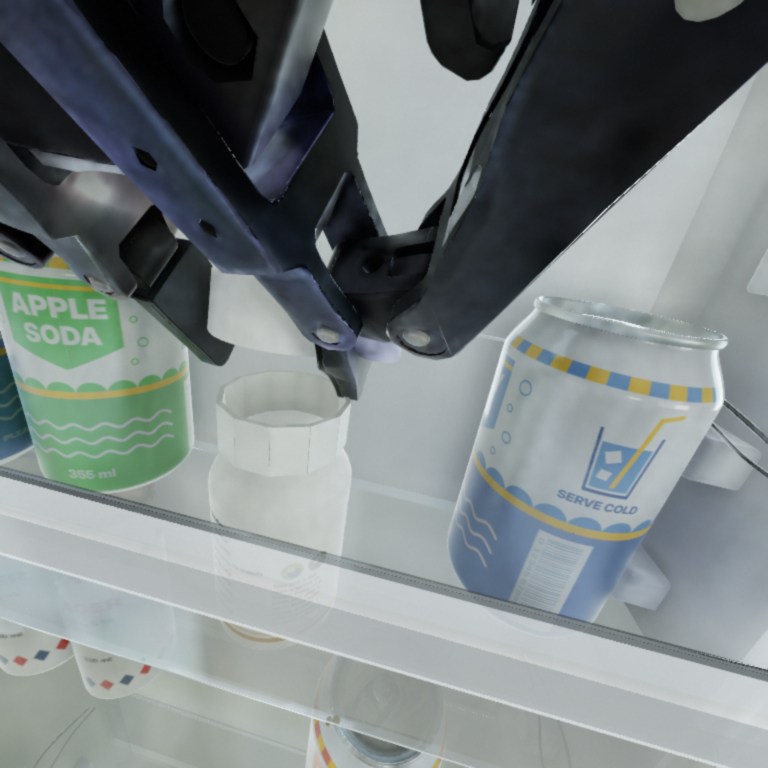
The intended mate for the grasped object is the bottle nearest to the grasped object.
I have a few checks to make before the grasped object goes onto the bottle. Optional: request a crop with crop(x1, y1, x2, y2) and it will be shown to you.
crop(140, 290, 400, 550)
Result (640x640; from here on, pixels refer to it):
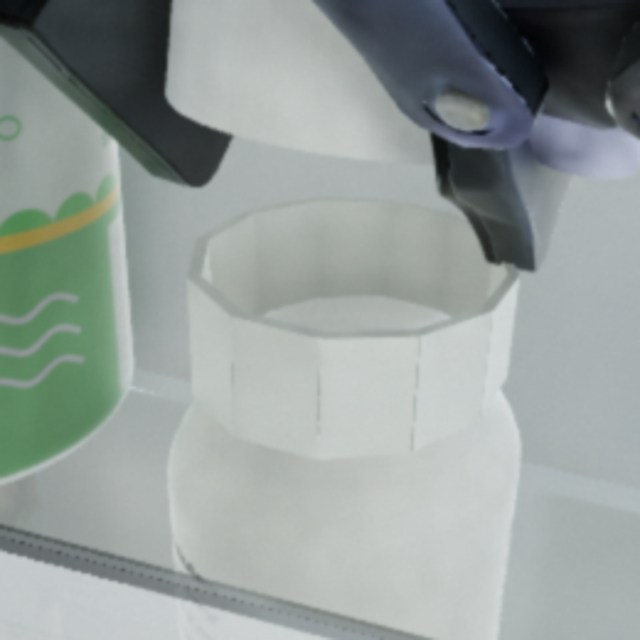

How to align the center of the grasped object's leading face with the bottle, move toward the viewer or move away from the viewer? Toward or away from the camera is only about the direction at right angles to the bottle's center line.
toward

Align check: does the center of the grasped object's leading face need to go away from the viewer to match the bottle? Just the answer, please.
no

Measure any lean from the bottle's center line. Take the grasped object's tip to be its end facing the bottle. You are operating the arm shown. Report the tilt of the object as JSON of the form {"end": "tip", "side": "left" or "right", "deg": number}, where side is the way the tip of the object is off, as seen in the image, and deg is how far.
{"end": "tip", "side": "left", "deg": 3}

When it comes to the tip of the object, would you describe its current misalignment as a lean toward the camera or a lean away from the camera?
Toward

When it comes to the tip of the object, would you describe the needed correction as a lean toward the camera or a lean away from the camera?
Away

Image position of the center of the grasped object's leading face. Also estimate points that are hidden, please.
[356, 118]

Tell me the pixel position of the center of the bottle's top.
[361, 256]

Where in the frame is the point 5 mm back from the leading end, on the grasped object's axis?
[360, 79]

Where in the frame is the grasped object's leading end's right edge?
[523, 140]

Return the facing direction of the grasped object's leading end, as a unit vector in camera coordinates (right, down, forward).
[-0.19, 0.94, 0.28]

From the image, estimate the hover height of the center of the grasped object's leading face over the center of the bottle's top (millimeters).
12.6

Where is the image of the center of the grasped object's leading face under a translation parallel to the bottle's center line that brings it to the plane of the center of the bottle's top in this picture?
[352, 207]
